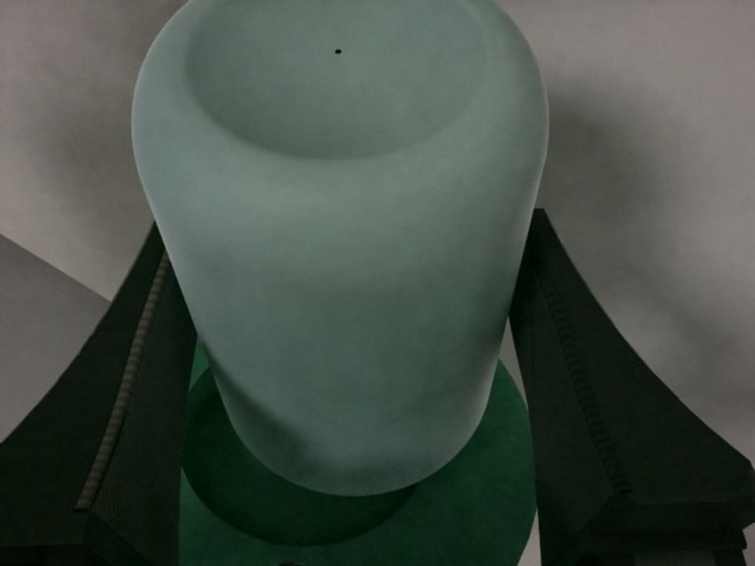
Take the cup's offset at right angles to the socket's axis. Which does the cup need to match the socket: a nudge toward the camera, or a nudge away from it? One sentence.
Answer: It needs a nudge toward the camera.

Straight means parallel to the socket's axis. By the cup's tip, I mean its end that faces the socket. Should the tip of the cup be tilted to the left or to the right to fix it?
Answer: The tip should be tilted to the left.

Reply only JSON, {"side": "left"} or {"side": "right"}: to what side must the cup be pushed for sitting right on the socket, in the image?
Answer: {"side": "left"}

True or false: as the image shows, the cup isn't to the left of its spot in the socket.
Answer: True

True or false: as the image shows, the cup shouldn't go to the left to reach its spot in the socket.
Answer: False

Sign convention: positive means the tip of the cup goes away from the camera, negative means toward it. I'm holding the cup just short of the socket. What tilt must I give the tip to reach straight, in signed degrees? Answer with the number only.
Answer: -12

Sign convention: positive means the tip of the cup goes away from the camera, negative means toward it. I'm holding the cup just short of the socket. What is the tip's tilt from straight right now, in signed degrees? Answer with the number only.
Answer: 12

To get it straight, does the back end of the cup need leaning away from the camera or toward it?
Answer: Away from the camera
